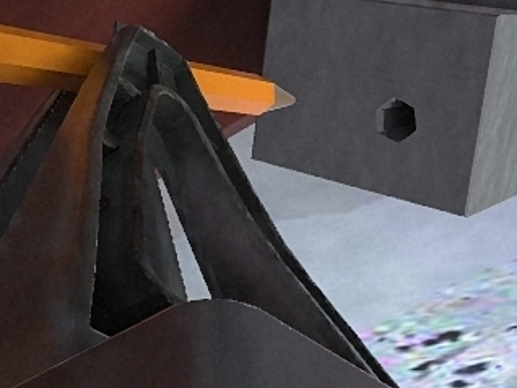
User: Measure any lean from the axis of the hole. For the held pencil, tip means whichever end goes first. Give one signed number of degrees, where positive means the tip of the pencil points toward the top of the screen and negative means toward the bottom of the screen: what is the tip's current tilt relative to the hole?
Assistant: -8
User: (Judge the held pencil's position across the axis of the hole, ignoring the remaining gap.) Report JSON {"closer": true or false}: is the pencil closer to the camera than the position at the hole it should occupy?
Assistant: {"closer": false}
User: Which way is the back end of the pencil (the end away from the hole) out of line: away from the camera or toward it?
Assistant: Toward it
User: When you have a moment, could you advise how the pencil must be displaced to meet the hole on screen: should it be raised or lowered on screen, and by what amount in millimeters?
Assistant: Lowered, 7 mm
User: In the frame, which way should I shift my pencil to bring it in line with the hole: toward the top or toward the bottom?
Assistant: bottom
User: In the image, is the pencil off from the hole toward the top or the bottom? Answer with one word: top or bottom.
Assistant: top
